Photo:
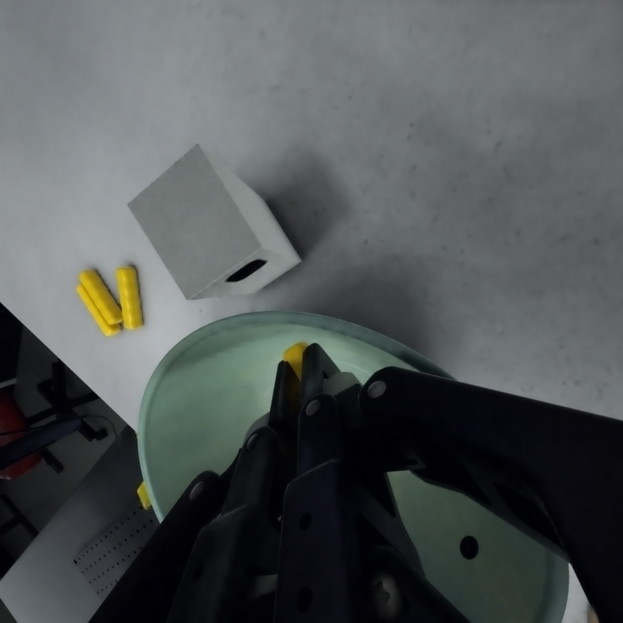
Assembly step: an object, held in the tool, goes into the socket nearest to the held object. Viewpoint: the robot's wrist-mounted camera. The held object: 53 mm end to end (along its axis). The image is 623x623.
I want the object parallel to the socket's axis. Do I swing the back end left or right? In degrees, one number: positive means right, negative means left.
-1.2
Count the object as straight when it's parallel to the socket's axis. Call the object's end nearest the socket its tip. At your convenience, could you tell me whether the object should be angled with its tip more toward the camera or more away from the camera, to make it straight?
Toward
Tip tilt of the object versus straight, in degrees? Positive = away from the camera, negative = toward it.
+6.9°
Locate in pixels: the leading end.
[292, 346]
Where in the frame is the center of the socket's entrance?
[247, 271]
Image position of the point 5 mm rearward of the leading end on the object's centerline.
[298, 355]
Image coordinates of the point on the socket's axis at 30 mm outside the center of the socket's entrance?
[282, 327]
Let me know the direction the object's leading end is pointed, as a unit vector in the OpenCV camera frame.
[-0.56, -0.82, 0.11]
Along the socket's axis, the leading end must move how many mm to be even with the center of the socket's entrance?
39.1 mm
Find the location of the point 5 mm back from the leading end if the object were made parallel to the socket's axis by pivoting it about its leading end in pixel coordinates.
[298, 355]
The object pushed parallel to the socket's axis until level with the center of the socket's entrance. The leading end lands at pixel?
[245, 270]
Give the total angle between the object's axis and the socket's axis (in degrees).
7.0°
